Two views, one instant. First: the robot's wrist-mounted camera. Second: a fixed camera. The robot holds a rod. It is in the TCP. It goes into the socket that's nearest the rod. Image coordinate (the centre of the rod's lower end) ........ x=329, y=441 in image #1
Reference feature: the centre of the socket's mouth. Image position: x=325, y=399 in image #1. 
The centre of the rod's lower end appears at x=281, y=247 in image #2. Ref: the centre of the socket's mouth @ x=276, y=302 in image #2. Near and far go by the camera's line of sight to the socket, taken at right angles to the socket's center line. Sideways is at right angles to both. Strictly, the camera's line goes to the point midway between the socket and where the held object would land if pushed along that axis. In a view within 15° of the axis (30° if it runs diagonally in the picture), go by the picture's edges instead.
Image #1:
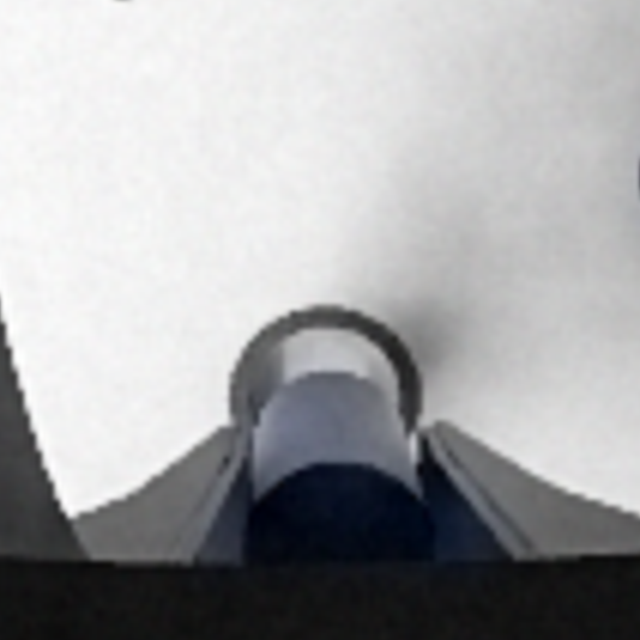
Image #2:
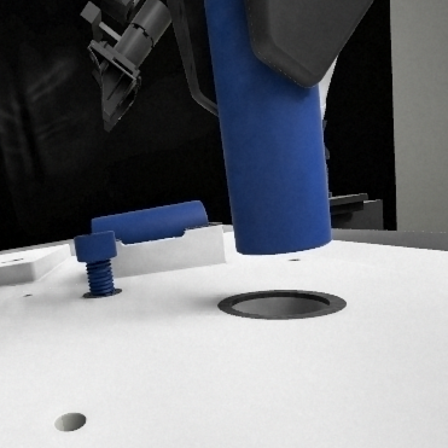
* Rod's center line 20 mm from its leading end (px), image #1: x=332, y=480
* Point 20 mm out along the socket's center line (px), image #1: x=327, y=438
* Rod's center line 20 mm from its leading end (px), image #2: x=270, y=146
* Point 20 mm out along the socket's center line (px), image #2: x=268, y=204
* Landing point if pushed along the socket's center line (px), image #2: x=285, y=300
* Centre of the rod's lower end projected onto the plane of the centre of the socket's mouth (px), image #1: x=328, y=420
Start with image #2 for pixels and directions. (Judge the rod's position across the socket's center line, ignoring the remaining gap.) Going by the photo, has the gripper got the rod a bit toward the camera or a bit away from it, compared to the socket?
A bit away from the camera, 1.8 mm.
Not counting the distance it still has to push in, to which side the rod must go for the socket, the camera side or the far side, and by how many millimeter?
To the camera side, 1.8 mm.
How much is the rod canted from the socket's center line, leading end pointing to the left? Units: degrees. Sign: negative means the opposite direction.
-1
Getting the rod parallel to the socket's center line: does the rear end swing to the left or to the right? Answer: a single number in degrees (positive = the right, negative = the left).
1
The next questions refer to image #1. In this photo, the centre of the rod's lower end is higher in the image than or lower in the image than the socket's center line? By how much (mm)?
2.4 mm lower
